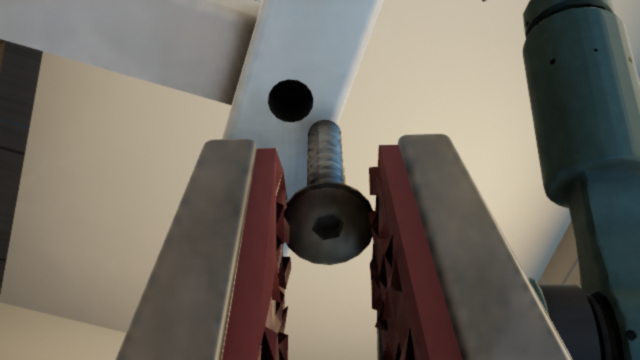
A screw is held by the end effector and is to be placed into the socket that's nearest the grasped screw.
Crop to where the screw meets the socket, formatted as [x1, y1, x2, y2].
[200, 40, 430, 270]
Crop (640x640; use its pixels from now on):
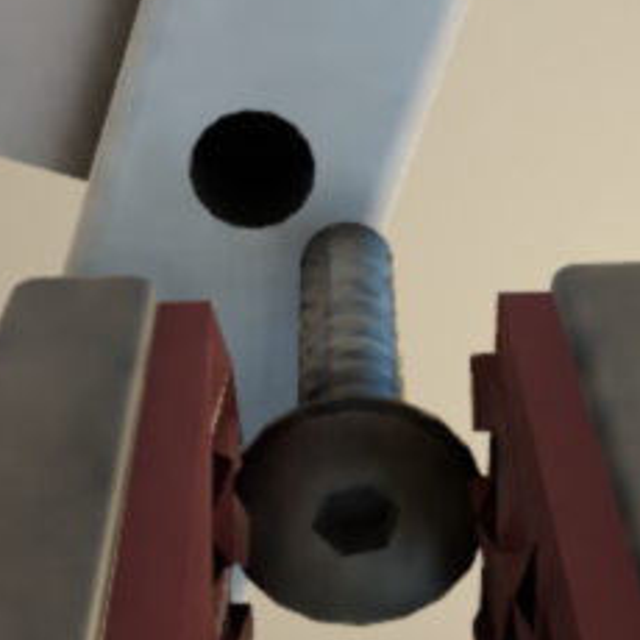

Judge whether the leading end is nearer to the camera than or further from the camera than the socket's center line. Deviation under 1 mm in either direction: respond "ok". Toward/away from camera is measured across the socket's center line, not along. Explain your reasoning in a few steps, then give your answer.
Leading end at [346, 260], socket at [252, 170]
Gap along the axis ≈ 1.7 mm
Pushed straight in, it lands at [346, 248]
Its miss has a component of 77.5 px further from the camera
Scale that way ≈ 18.17 px/mm
Offset = 77.5 / 18.17 = 4.3 mm
Answer: Further
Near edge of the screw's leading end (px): [347, 216]
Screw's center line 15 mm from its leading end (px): [351, 394]
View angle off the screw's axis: 23°
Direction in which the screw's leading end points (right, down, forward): [-0.01, -0.45, 0.89]
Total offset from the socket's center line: 6.4 mm
